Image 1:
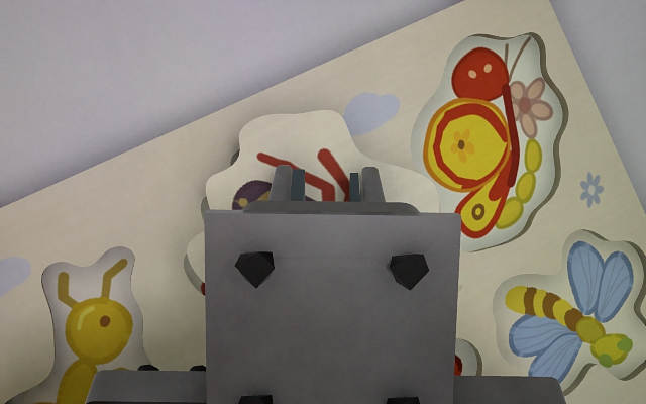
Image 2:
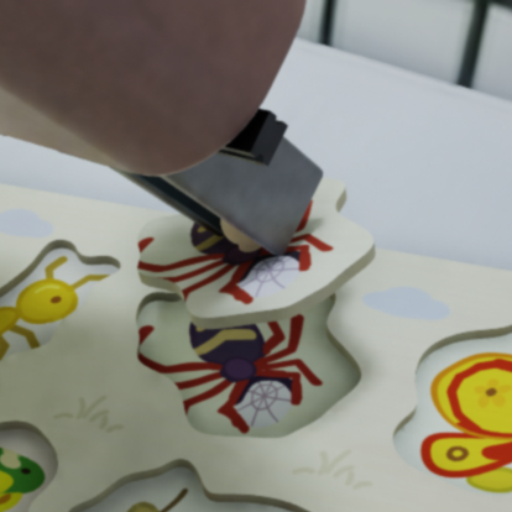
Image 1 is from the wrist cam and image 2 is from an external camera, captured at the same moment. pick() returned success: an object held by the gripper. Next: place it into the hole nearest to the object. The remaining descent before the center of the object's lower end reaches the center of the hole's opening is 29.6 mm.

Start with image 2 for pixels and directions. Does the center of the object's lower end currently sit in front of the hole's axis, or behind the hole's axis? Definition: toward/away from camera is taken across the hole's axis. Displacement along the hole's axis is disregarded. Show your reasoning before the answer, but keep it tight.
Image 2: leading end at (248, 252), hole at (244, 345)
Image 1: leading end at (315, 233), hole at (297, 246)
Let g be the gap along the axis, d the offset away from image 2's camera, and s the offset to the right in image 2
s ≈ 1.0 mm
In image 2 it looks 23.6 mm out along the axis: 0.68 g + 0.73 d = 23.6
In image 1 it looks 4.5 mm out along the axis: 0.25 g - 0.73 d + 0.64 s = 4.5
Solving: g = 29.5 mm, d = 4.8 mm
=> Behind
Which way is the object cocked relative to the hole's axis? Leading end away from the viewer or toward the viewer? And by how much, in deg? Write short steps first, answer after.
Leading end at (248, 252)
10 mm back along its center line: (241, 218)
If it were straight, that would be at (249, 222)
The difference has a component of 5.0 px away from the viewer
At about 2.71 px/mm, that's 5.0 / 2.71 = 1.8 mm
Its rear end leans asin(1.8 / 10) = 10° that way, so its leading end points toward the viewer
=> Toward, 10°
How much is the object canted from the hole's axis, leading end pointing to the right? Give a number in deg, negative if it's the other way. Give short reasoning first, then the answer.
Leading end at (248, 252)
10 mm back along its center line: (241, 218)
If it were straight, that would be at (249, 222)
The difference has a component of 8.1 px to the left
At about 4.06 px/mm, that's 8.1 / 4.06 = 2.0 mm
Its rear end leans asin(2.0 / 10) = 12° that way, so its leading end points to the right
=> 12
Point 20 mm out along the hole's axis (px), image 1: (315, 248)
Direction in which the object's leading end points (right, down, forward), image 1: [-0.01, 0.03, 1.00]
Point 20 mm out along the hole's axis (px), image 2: (244, 292)
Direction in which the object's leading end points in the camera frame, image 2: [0.29, 0.72, 0.63]
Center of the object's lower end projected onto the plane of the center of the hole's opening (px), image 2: (247, 332)
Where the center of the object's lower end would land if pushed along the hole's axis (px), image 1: (289, 232)
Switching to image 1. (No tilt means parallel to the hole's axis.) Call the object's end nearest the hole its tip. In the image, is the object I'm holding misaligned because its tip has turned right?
Yes
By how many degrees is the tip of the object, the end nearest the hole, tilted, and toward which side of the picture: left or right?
16° to the right
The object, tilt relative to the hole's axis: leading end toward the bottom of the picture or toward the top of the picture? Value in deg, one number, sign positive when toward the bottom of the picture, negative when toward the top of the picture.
0
